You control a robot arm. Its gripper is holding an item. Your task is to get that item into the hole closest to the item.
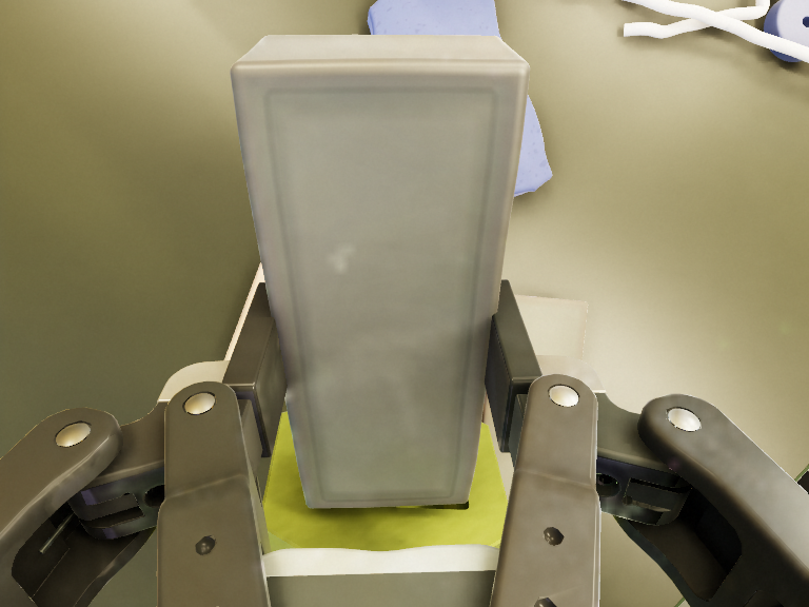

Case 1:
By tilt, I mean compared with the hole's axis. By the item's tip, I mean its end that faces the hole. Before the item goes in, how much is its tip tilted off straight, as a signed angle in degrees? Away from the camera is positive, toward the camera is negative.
+4°

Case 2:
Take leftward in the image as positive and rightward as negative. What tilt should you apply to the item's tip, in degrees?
7°

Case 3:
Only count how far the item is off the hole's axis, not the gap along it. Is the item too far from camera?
No

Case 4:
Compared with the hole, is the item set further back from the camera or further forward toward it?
Further forward

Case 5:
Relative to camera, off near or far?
Near
